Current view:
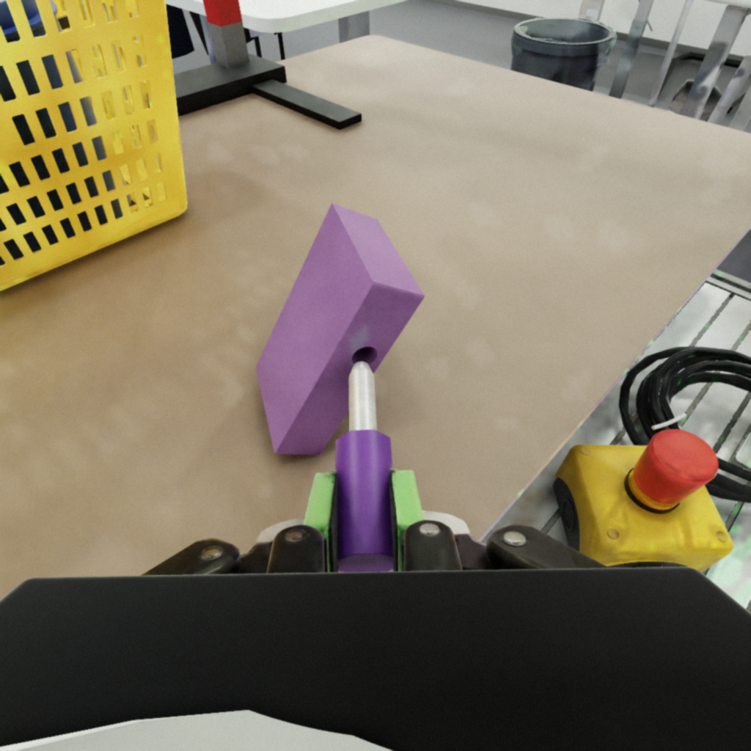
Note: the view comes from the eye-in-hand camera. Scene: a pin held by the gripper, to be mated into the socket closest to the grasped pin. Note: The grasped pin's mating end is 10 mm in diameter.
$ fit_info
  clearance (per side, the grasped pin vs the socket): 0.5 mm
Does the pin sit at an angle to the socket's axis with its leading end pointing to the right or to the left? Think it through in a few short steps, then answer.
Leading end at (361, 365)
50 mm back along its center line: (364, 479)
If it were straight, that would be at (404, 470)
The difference has a component of 40.6 px to the left
At about 2.99 px/mm, that's 40.6 / 2.99 = 13.6 mm
Its tail end leans asin(13.6 / 50) = 16° that way, so its leading end points to the right
So: Right
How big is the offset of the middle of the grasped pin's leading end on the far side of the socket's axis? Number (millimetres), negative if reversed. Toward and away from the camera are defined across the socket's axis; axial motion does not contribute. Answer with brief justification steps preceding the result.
Leading end at (361, 365), socket at (364, 356)
Gap along the axis ≈ 6.0 mm
Pushed straight in, it lands at (356, 355)
Its miss has a component of 3.9 px nearer to the camera
Scale that way ≈ 1.63 px/mm
Offset = 3.9 / 1.63 = 2.4 mm
So: -2.4
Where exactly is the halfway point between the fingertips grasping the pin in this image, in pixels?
(365, 501)
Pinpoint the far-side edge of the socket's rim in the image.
(367, 364)
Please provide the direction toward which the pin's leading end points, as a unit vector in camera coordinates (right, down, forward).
[-0.04, -0.77, 0.63]
